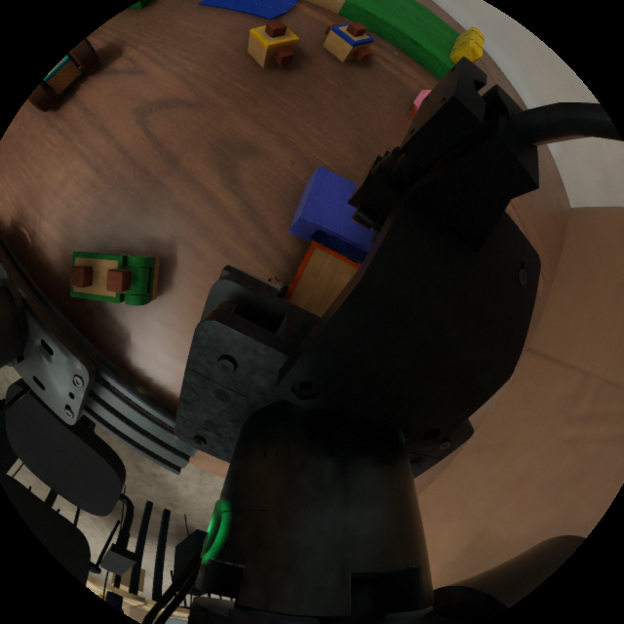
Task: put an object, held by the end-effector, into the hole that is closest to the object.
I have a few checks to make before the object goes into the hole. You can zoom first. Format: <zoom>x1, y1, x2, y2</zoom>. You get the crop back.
<zoom>280, 180, 440, 340</zoom>
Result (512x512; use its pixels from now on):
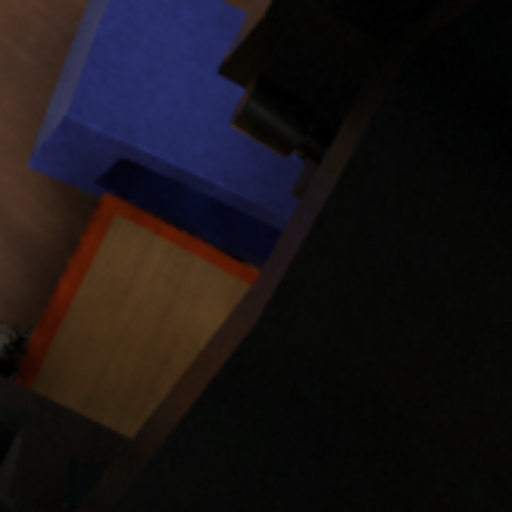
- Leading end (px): (229, 267)
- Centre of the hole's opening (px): (239, 229)
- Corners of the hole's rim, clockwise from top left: (93, 183), (121, 156), (375, 278), (331, 291)
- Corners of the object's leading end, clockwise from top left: (106, 188), (364, 328), (332, 338), (94, 211)
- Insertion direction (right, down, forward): [0.28, -0.95, 0.13]
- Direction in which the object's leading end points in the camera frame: [0.42, -0.90, 0.11]
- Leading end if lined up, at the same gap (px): (230, 264)
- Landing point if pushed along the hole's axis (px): (237, 233)

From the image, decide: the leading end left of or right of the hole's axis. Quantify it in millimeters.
Left, 0.1 mm

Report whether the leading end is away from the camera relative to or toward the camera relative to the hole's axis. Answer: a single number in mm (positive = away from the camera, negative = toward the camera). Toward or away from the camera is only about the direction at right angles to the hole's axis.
2.3

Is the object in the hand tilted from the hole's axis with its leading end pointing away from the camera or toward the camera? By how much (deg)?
Toward, 1°

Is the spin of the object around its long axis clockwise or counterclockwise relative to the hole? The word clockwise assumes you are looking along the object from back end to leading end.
Counterclockwise

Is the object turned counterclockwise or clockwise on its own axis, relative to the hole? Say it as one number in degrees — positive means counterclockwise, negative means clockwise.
10

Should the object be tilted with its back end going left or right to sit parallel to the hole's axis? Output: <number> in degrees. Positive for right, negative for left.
9

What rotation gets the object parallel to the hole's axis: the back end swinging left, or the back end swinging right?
Right
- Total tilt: 9°
